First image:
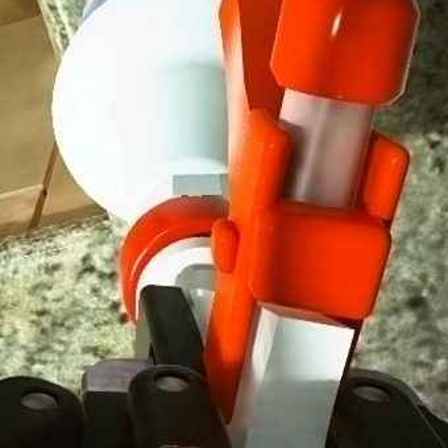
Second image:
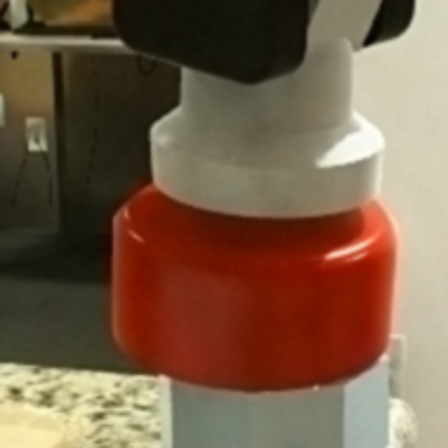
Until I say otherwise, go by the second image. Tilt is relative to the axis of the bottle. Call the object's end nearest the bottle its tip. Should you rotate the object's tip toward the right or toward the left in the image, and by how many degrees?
Toward the right, 2.8°

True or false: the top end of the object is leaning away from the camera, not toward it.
False

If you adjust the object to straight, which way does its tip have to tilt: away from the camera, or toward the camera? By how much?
Toward the camera, 8.2 degrees

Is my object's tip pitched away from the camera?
Yes.

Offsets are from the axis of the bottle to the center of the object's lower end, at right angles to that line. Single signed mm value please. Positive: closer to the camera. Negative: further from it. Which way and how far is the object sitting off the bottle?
-2.6

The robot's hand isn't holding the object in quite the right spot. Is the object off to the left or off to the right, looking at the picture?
It's off to the left.

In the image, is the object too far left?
Yes

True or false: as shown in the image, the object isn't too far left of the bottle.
False
